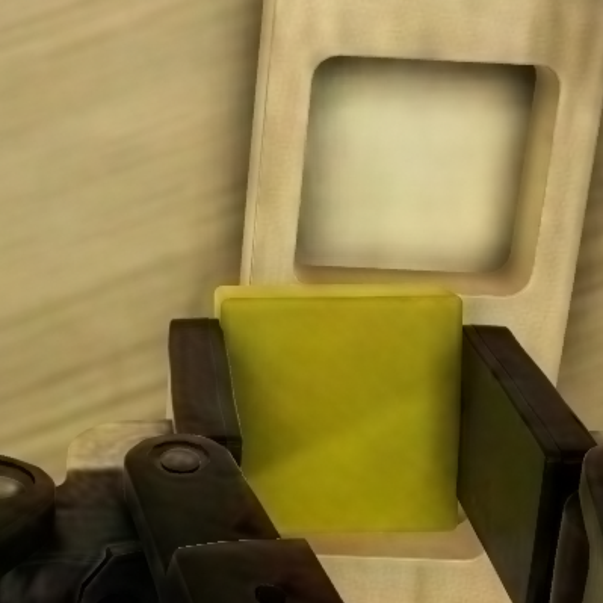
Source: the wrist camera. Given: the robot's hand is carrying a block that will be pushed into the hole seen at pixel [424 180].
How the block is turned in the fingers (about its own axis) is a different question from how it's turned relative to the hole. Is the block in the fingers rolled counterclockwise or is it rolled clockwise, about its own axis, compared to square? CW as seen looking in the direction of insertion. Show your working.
Across its leading end, its midline runs from [213, 397] to [439, 394]
Square in the fingers, that would run from [213, 394] to [439, 397]
So it's rolled about 2° counterclockwise
So: Counterclockwise
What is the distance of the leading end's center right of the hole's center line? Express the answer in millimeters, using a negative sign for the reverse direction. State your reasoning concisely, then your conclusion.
Leading end at [326, 396], hole at [424, 180]
Gap along the axis ≈ 37.2 mm
Pushed straight in, it lands at [288, 300]
Its miss has a component of 128.5 px left
Scale that way ≈ 6.06 px/mm
Offset = 128.5 / 6.06 = 21.2 mm
So: -21.2
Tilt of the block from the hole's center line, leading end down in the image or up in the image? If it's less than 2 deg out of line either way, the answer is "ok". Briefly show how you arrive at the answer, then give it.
Leading end at [326, 396]
10 mm back along its center line: [340, 416]
If it were straight, that would be at [339, 428]
The difference has a component of 12.2 px up in the image
At about 6.93 px/mm, that's 12.2 / 6.93 = 1.8 mm
Its back end leans asin(1.8 / 10) = 10° that way, so its leading end points down in the image
So: Down
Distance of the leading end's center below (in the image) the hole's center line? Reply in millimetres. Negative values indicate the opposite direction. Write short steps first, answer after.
Leading end at [326, 396], hole at [424, 180]
Gap along the axis ≈ 37.2 mm
Pushed straight in, it lands at [288, 300]
Its miss has a component of 120.6 px down in the image
Scale that way ≈ 5.77 px/mm
Offset = 120.6 / 5.77 = 20.9 mm
So: 20.9
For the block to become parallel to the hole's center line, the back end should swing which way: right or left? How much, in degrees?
0 deg
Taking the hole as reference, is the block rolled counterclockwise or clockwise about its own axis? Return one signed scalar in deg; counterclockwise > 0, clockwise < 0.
3
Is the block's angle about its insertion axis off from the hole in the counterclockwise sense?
Yes.
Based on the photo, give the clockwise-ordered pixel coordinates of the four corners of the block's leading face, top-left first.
[213, 284], [442, 281], [437, 505], [213, 508]
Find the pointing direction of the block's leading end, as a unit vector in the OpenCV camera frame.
[-0.01, -0.12, 0.99]
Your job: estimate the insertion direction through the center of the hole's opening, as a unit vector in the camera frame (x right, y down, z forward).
[0.00, -0.29, 0.96]
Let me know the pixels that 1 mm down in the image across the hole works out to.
6.0
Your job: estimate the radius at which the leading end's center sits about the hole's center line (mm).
29.8 mm
